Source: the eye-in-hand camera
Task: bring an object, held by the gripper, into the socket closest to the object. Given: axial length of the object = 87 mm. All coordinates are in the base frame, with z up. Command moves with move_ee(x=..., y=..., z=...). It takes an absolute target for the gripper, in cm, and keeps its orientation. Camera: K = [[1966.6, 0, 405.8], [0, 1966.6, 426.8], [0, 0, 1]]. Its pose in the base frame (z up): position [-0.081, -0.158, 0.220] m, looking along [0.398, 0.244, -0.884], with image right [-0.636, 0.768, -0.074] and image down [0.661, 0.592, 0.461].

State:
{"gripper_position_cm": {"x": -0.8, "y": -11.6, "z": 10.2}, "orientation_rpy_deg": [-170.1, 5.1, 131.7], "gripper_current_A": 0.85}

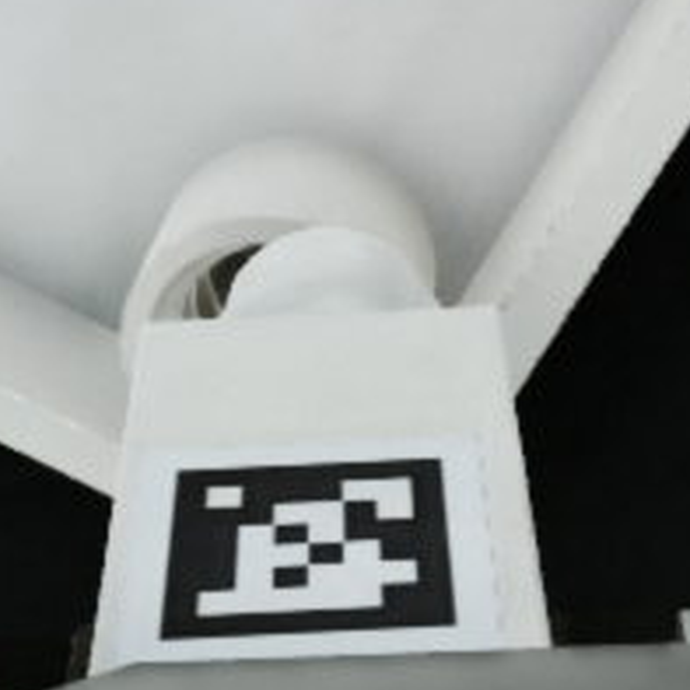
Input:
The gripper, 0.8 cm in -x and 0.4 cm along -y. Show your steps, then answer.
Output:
Now at {"x": -0.8, "y": -11.6, "z": 10.2}
Move by {"x": -0.8, "y": -0.4, "z": 0.0}
x: -0.8 - 0.8 = -1.6
y: -11.6 - 0.4 = -12.0
z: 10.2 + 0.0 = 10.2
Answer: move_ee(x=-1.6, y=-12.0, z=10.2)

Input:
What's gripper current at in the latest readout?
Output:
0.85 A
